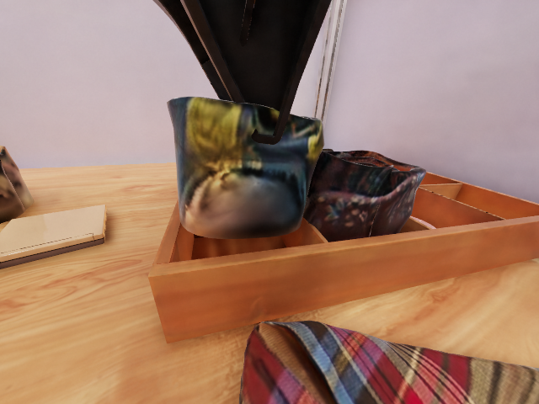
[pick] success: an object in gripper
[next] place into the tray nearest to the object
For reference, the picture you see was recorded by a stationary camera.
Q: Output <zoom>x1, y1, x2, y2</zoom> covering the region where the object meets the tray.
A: <zoom>100, 100, 400, 400</zoom>
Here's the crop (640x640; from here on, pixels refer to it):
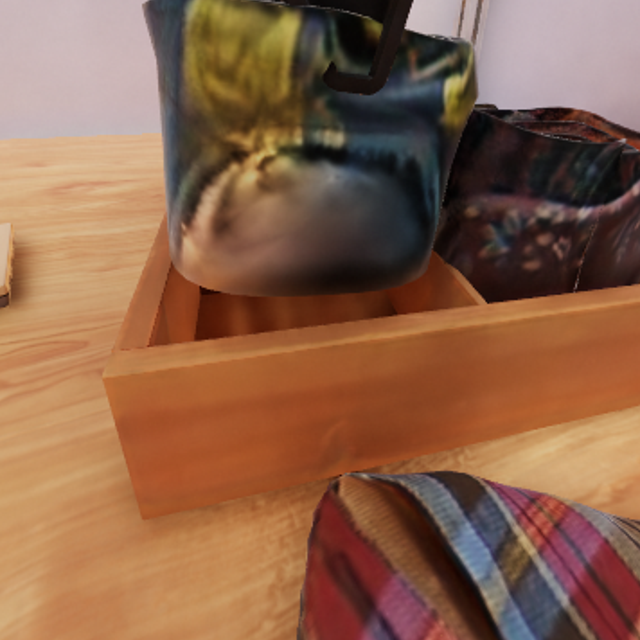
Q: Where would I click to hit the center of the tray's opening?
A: [308, 245]
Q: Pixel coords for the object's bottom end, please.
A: [302, 225]
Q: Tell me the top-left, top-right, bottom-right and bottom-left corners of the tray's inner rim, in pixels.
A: [187, 202], [386, 194], [482, 306], [146, 350]
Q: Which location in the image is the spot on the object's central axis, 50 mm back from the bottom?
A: [313, 68]
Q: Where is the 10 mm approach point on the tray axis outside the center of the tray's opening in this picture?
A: [308, 217]
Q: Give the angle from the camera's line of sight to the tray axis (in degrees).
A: 61°
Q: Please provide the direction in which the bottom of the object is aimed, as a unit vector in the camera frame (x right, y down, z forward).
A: [-0.13, 0.91, 0.41]
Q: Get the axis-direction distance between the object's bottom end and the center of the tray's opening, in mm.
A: 4 mm
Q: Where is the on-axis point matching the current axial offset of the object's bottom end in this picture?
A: [308, 233]
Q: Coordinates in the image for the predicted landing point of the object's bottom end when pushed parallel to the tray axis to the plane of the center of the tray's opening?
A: [302, 237]
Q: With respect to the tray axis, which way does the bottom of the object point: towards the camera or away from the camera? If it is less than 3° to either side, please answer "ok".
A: ok
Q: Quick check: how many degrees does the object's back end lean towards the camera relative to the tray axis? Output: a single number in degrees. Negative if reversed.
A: 0
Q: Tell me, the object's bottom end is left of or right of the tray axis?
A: Left
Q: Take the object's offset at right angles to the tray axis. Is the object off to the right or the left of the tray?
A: It's off to the left.
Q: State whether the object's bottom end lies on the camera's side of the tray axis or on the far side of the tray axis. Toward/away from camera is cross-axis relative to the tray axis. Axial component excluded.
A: Far side
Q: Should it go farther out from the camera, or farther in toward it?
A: Farther in toward the camera, 6 mm.
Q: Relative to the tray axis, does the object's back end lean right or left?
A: Right
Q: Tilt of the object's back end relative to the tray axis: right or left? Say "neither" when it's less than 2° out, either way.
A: Right
